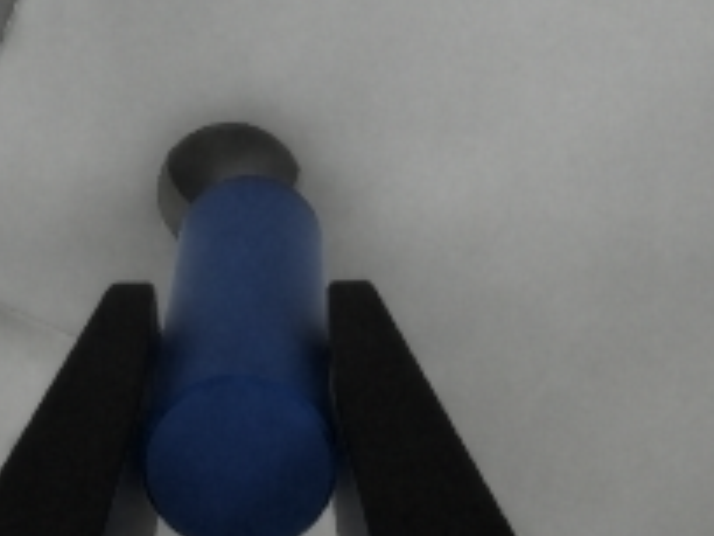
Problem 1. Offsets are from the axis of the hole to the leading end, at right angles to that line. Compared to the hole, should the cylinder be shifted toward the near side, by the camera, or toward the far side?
Toward the near side, 3.5 mm.
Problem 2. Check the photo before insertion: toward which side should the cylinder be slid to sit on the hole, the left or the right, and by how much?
The left, 2.6 mm
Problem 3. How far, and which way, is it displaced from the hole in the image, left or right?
2.6 mm right
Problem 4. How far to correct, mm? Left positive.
2.6 mm
